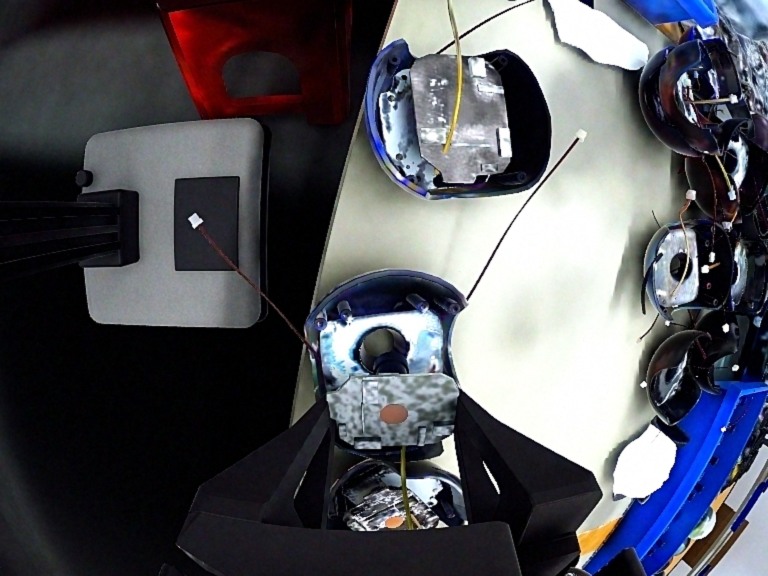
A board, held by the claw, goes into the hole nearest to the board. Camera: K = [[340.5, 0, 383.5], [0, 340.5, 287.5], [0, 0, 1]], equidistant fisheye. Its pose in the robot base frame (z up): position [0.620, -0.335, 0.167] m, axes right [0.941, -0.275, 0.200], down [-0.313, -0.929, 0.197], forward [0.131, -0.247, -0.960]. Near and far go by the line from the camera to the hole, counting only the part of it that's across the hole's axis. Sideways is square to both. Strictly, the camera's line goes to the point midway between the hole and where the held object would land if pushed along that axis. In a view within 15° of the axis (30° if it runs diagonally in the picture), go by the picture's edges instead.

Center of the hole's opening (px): x=384, y=352
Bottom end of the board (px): x=390, y=365
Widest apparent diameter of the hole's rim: 50 px
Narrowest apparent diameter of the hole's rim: 45 px
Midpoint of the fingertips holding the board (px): x=392, y=402
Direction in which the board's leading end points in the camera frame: [-0.02, -0.39, 0.92]
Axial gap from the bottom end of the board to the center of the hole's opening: 4.4 mm
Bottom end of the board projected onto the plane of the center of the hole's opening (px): x=388, y=361
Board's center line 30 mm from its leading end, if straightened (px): x=407, y=396
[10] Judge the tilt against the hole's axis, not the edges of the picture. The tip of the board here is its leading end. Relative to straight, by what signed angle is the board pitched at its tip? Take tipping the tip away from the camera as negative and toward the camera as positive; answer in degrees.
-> +6°
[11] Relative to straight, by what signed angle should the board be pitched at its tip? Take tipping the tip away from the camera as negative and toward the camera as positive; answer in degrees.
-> -6°
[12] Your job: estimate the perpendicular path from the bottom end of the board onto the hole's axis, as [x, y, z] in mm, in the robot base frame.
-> [-0.8, 5.5, 0.0]
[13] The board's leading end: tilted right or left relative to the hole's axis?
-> Right
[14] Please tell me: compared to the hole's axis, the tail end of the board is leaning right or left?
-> Left
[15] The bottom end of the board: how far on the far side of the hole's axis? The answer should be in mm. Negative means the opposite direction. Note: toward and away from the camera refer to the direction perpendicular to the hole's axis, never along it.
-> +5.5
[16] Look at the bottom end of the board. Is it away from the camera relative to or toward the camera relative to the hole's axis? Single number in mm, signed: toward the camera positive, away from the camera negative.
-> -5.5
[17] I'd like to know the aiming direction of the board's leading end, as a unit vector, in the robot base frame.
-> [0.22, 0.14, -0.97]
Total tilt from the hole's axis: 15°
